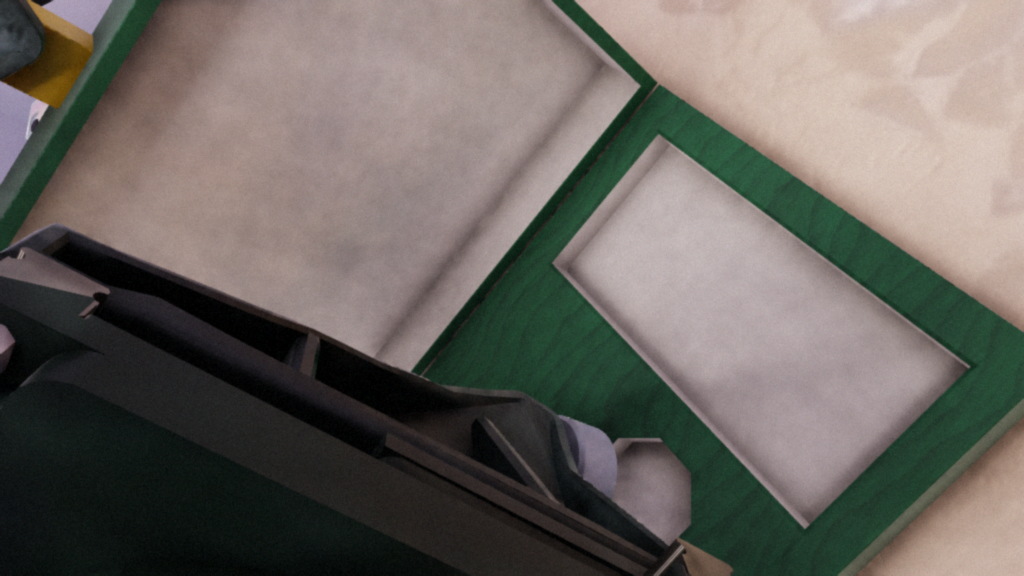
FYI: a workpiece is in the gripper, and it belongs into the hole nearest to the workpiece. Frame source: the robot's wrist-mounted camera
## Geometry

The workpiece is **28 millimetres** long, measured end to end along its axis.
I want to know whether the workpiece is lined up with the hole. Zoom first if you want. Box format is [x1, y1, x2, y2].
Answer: [530, 336, 770, 576]
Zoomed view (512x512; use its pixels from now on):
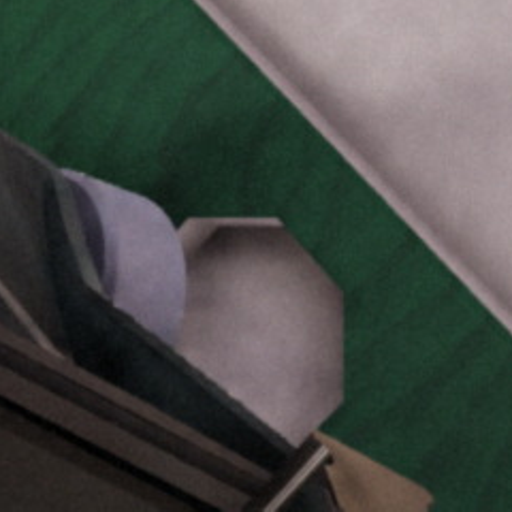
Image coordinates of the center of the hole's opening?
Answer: (225, 340)
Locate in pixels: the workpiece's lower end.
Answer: (110, 304)
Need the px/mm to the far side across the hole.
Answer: 7.6
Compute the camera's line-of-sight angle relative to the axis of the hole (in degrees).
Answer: 28°
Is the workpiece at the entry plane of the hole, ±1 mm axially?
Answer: no
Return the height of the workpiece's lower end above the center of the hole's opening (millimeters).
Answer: 11.6 mm
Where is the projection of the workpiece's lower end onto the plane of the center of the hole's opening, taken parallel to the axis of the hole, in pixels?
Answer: (160, 311)
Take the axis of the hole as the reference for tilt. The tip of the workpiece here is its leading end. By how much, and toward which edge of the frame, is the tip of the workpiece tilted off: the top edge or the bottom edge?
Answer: 7° toward the bottom edge
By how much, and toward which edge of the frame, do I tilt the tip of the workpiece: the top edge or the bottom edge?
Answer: 7° toward the top edge
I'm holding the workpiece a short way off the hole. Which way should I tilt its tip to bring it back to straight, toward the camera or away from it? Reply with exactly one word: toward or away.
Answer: away
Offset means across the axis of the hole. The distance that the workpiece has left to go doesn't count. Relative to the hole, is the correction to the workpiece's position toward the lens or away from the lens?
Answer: Toward the lens
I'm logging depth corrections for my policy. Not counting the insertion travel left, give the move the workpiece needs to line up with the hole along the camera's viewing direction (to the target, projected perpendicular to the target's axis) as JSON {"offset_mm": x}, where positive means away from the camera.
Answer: {"offset_mm": -9.2}
